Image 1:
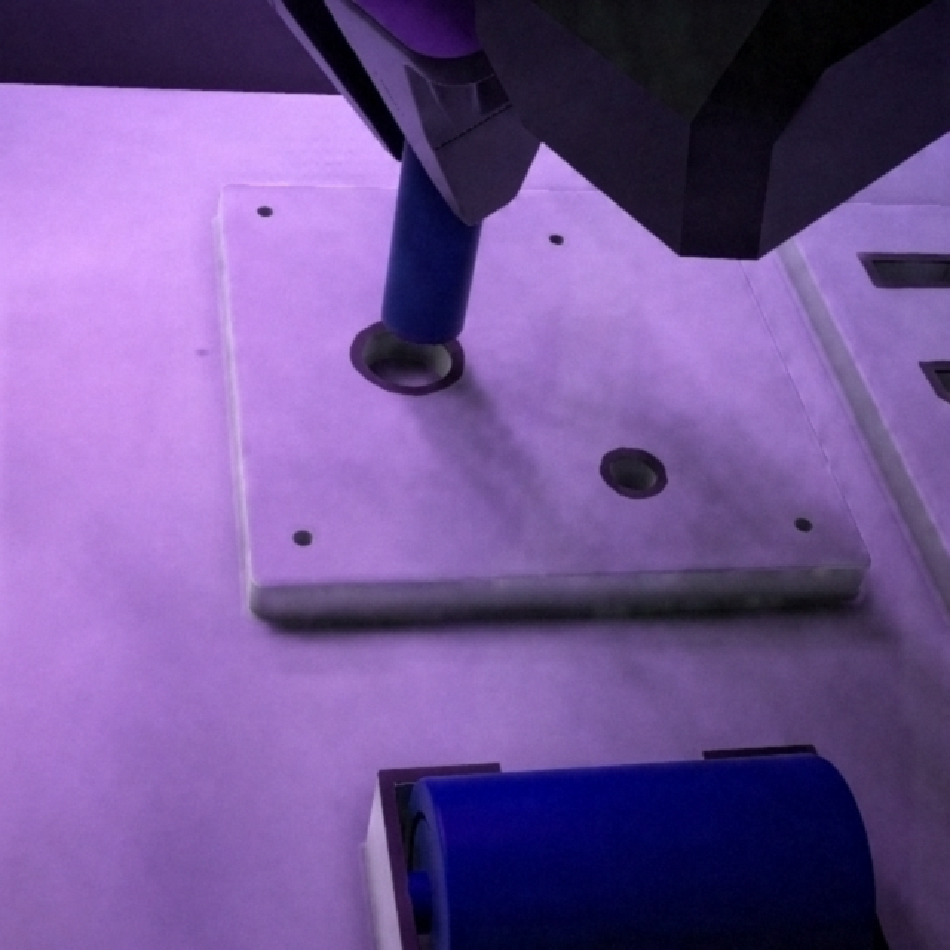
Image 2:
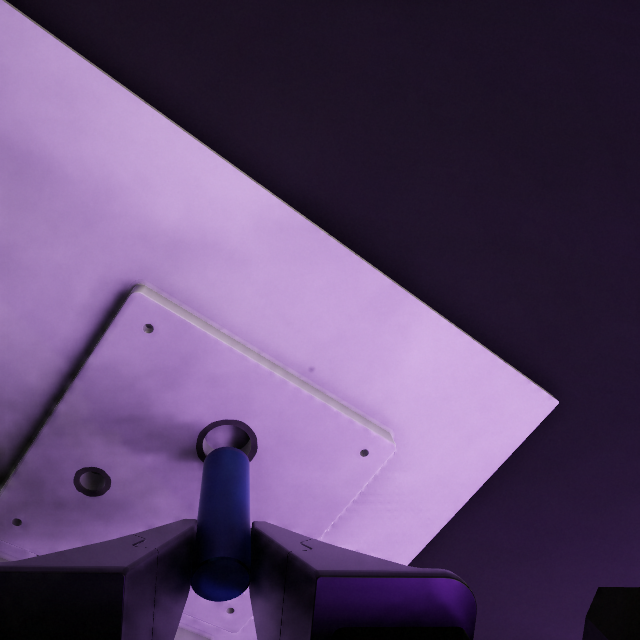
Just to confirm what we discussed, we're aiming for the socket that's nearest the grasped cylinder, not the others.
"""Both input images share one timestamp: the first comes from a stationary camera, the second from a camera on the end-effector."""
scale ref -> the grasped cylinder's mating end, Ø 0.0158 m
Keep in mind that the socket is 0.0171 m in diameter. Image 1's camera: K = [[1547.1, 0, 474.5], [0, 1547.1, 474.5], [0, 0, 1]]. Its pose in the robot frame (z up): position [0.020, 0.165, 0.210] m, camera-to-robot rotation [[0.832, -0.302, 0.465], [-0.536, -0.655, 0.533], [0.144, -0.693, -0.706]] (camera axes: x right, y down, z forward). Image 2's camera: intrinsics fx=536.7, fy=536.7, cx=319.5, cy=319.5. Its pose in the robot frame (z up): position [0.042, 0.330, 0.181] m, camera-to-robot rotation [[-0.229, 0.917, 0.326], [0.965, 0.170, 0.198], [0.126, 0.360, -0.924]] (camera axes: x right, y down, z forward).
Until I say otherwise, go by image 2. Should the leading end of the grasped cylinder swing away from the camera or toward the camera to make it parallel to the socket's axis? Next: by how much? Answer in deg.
Away, 1 degree
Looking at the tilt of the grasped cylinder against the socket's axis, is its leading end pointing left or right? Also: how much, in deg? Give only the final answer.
0 degrees
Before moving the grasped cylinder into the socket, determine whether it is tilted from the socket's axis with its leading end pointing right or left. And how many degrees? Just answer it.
0 degrees
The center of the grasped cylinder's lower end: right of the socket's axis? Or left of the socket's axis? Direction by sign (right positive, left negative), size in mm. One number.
0.3
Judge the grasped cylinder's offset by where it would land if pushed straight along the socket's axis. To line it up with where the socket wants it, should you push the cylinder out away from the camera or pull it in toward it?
Pull in
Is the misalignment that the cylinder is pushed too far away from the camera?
Yes
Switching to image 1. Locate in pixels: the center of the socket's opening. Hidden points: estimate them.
(407, 356)
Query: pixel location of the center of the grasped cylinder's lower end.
(422, 320)
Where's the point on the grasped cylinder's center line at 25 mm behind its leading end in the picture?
(440, 211)
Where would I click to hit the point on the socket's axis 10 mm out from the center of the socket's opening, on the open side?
(413, 316)
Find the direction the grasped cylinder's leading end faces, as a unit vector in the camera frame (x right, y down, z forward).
[-0.15, 0.70, 0.70]
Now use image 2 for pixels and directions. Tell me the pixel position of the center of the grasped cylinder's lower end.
(226, 464)
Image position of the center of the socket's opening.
(227, 445)
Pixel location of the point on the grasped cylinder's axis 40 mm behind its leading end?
(222, 554)
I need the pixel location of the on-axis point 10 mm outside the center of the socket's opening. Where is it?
(226, 462)
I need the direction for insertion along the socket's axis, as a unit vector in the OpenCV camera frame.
[-0.13, -0.36, 0.92]
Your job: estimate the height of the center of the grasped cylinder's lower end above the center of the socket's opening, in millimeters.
7.7 mm
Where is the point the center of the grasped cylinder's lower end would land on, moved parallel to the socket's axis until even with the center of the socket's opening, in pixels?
(227, 451)
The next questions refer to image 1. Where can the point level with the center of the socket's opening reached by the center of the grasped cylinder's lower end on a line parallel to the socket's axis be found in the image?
(417, 350)
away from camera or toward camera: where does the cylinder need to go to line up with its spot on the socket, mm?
toward camera, 2.0 mm
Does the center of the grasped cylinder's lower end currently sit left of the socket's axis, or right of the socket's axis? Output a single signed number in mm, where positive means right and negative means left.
1.7
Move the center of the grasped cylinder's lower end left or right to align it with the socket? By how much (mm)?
Left, 1.7 mm
